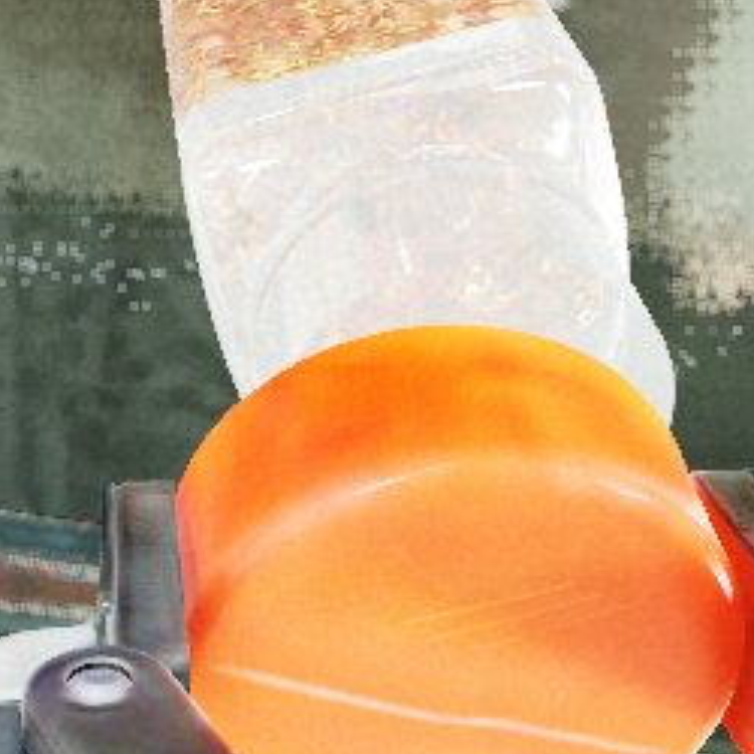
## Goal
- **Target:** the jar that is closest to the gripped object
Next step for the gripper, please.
Shift the gripped object 8.9 mm right and 8.7 mm away from the camera. Then slide it straight on.
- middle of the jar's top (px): [472, 428]
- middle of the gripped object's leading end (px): [423, 533]
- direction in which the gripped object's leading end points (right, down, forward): [-0.04, -0.52, 0.85]
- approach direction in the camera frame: [-0.06, -0.53, 0.85]
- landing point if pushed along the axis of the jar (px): [385, 397]
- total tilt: 1.7°
